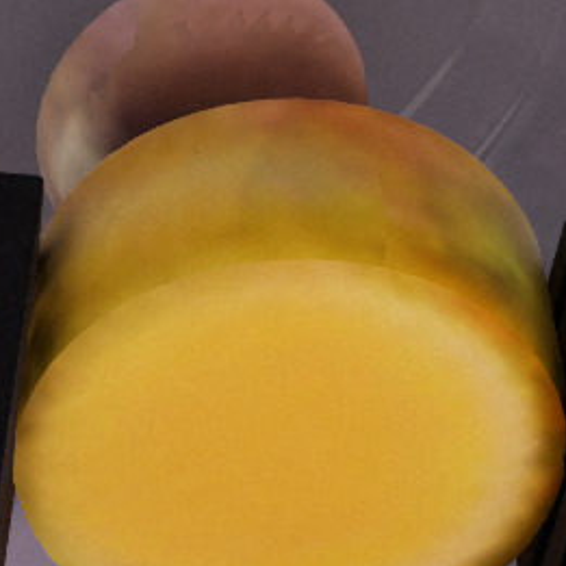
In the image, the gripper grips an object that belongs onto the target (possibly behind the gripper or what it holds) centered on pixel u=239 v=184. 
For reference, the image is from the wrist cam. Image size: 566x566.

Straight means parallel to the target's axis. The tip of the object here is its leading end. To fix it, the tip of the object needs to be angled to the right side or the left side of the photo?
It needs to be angled to the left side.

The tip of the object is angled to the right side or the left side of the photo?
It is angled to the right side.

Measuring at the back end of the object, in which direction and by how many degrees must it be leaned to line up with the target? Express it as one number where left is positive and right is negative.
-17°

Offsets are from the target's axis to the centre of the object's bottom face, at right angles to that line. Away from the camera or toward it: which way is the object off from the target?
toward

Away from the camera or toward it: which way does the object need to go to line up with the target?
away

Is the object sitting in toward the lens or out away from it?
in
